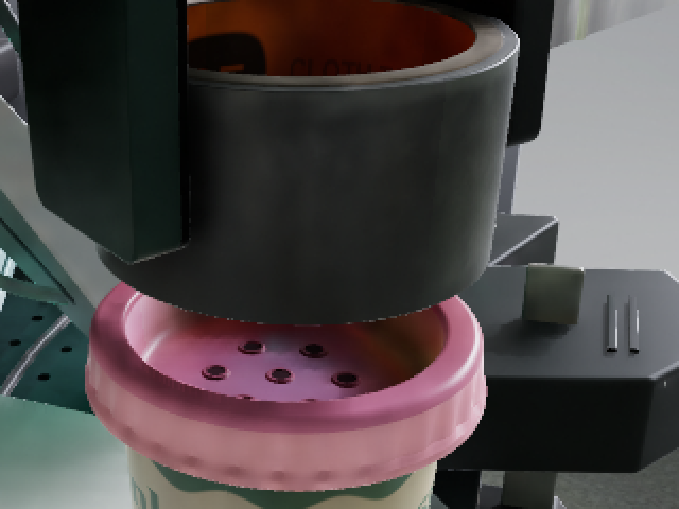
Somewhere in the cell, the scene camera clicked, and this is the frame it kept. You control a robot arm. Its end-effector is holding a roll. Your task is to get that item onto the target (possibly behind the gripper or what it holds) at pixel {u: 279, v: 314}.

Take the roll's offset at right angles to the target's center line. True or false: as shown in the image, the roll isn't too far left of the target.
True
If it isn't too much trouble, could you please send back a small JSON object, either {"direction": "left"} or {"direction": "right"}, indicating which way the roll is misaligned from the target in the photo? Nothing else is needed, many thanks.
{"direction": "right"}
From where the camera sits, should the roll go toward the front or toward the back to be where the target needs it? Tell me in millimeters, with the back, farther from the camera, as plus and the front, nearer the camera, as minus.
+3.6 mm
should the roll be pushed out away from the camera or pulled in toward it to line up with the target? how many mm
pushed out away from the camera, 3.6 mm
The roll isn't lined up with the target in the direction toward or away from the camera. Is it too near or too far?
Too near
